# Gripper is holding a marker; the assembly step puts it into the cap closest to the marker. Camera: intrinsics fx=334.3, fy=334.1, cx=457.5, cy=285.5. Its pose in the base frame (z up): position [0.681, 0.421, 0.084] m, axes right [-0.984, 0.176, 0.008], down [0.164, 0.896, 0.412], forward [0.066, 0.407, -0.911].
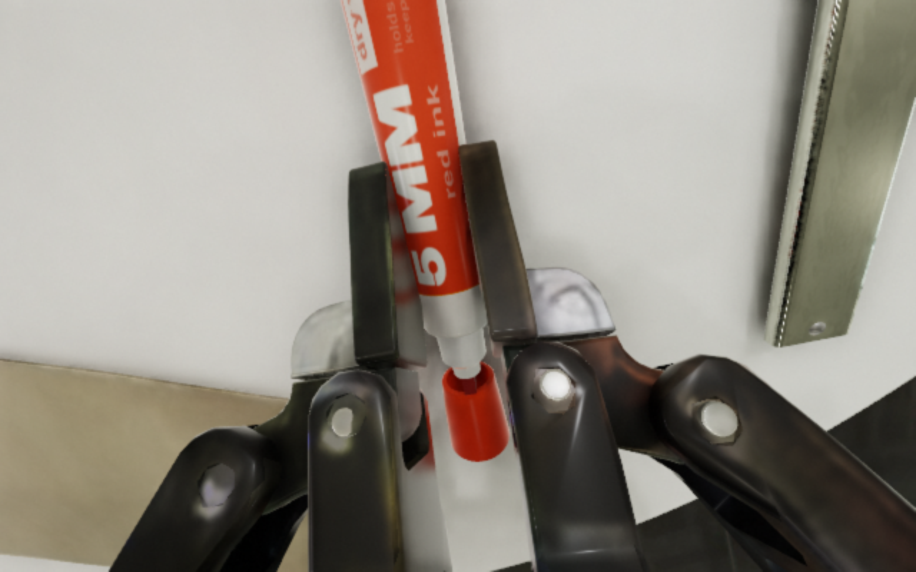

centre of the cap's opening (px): (467, 376)
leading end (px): (470, 390)
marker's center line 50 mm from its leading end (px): (432, 197)
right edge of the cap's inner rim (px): (488, 371)
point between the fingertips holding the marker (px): (430, 184)
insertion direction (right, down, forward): [0.18, 0.90, 0.41]
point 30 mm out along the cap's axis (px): (447, 279)
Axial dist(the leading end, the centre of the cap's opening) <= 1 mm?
yes
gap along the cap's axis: 0 mm
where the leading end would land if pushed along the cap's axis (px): (471, 391)
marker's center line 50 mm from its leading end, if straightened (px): (430, 199)
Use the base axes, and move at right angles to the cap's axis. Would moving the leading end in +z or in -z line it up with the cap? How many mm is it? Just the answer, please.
-z, 6 mm
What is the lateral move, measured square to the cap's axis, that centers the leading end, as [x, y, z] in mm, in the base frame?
[0.7, 0.0, -6.3]
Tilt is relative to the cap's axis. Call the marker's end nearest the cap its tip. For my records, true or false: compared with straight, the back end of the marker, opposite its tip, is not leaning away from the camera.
False
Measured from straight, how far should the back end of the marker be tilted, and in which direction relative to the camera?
3.1°, toward the camera
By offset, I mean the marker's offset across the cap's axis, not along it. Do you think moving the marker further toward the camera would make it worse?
Yes
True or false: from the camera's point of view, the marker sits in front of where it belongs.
True
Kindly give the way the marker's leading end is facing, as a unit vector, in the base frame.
[0.00, 1.00, 0.05]
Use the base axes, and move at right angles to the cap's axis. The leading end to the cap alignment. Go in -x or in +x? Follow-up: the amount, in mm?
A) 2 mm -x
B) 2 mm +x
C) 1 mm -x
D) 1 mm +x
D
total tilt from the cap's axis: 3.1 degrees
